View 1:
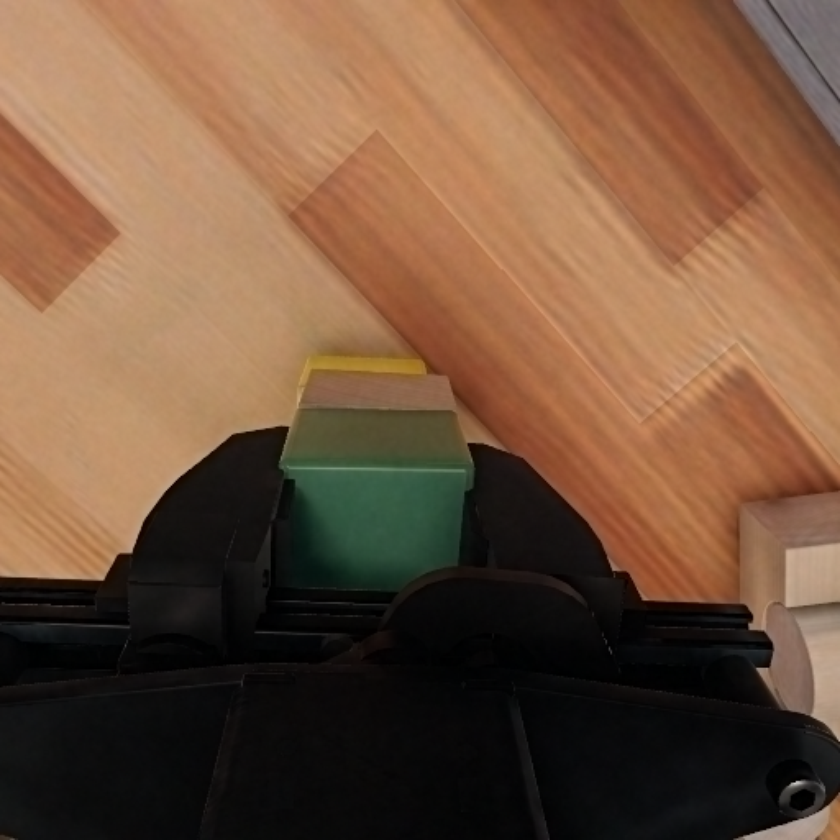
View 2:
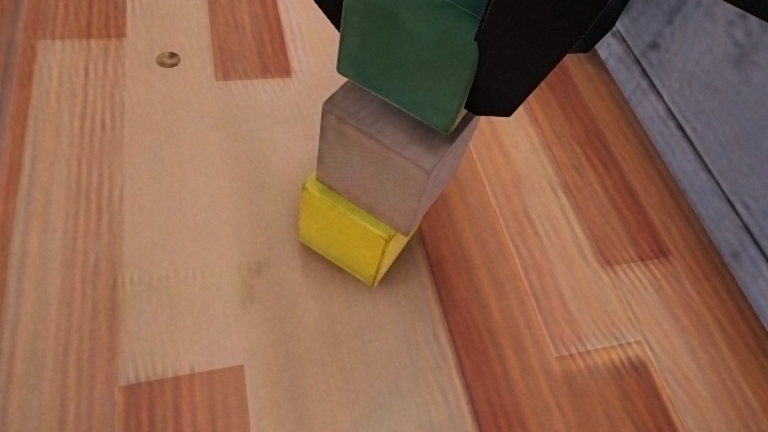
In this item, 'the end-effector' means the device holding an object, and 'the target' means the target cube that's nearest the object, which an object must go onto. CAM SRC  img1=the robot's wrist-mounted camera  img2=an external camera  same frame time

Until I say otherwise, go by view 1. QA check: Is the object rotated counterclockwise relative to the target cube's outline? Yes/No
Yes

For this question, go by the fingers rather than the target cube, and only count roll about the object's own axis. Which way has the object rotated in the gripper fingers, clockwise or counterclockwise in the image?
Counterclockwise

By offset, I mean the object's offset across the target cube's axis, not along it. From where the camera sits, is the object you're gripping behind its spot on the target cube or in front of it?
In front

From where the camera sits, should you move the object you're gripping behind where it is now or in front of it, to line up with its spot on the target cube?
Behind

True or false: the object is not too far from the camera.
True
